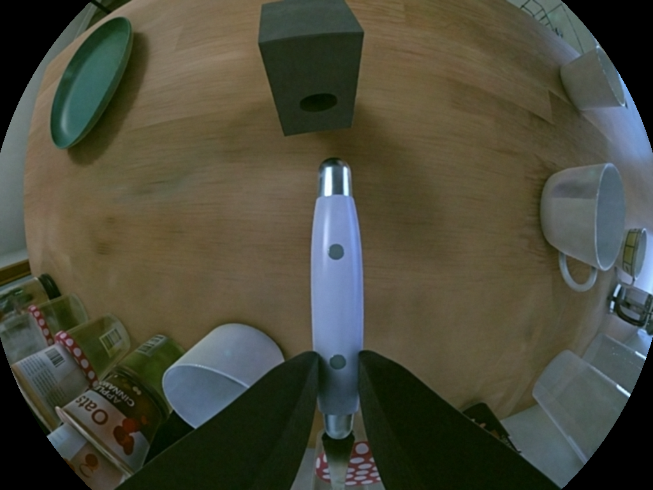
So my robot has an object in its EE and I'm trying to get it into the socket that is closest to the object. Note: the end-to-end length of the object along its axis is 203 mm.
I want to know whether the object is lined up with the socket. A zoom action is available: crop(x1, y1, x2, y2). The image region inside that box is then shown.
crop(180, 50, 440, 310)
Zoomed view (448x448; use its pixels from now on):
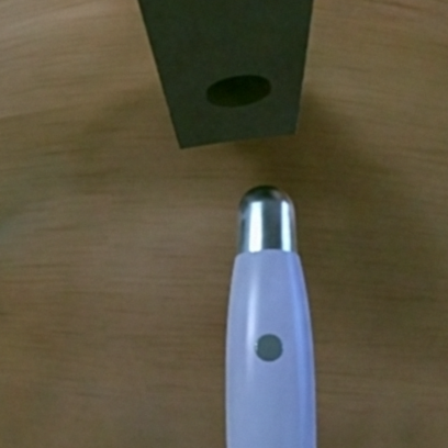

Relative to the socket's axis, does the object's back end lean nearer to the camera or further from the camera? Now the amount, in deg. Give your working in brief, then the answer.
If it were straight, the object would be seen about 60° from end-on
It's seen about 57° from end-on
Its back end leans 60 - 57 = 3° nearer to the camera, so its leading end points further from the camera
Final answer: nearer, 3°

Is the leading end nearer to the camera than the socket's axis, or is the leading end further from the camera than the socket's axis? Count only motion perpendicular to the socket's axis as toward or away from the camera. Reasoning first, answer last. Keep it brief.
Leading end at (264, 187), socket at (238, 91)
Gap along the axis ≈ 34.2 mm
Pushed straight in, it lands at (244, 84)
Its miss has a component of 6.7 px nearer to the camera
Scale that way ≈ 2.46 px/mm
Offset = 6.7 / 2.46 = 2.7 mm
Final answer: nearer

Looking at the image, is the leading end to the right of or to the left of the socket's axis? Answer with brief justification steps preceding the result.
Leading end at (264, 187), socket at (238, 91)
Gap along the axis ≈ 34.2 mm
Pushed straight in, it lands at (244, 84)
Its miss has a component of 6.9 px to the right
Scale that way ≈ 3.73 px/mm
Offset = 6.9 / 3.73 = 1.8 mm
Final answer: right

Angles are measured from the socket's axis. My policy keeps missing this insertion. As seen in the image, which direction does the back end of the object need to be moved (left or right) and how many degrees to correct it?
Right, 7 degrees
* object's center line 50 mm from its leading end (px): (270, 416)
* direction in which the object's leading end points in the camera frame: [-0.01, -0.98, 0.21]
